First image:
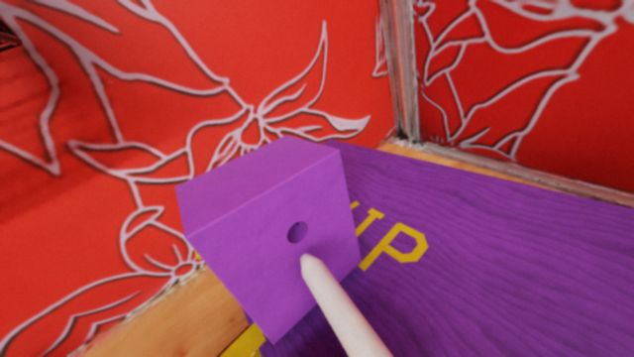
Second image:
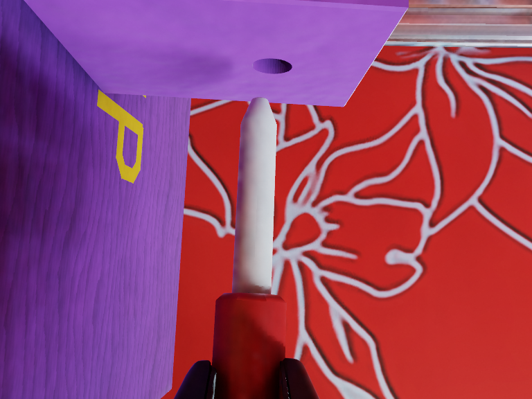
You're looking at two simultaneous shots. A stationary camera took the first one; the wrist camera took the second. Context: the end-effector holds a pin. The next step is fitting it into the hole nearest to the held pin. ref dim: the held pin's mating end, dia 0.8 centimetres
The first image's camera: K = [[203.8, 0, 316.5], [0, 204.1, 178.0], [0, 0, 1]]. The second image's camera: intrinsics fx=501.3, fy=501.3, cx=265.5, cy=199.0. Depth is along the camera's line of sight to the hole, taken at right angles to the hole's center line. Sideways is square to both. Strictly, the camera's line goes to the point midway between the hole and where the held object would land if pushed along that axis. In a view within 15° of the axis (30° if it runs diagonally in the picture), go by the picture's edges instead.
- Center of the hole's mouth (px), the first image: (298, 232)
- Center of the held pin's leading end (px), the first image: (304, 257)
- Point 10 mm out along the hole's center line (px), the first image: (312, 246)
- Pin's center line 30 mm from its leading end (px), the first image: (360, 341)
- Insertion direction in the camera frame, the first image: [-0.59, -0.29, 0.75]
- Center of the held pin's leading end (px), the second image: (259, 99)
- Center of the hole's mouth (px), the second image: (272, 66)
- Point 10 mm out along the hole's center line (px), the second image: (270, 107)
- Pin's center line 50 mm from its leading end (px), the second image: (249, 329)
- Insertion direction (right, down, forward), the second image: [0.05, -0.99, 0.12]
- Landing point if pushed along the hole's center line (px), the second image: (261, 59)
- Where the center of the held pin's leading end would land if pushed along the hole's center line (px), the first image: (291, 243)
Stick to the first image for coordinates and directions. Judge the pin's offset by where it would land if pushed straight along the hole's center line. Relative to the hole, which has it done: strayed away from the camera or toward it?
away
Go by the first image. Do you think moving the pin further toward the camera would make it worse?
No
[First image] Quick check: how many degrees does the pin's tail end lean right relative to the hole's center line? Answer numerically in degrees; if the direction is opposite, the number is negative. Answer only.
-7.1
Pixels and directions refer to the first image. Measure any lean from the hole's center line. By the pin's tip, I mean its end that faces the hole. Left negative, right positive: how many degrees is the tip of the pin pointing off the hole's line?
7.1°
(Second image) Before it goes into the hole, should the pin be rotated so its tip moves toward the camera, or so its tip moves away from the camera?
It should be rotated so its tip moves toward the camera.
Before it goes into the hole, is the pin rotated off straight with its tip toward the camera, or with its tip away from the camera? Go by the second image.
It's rotated with its tip away from the camera.
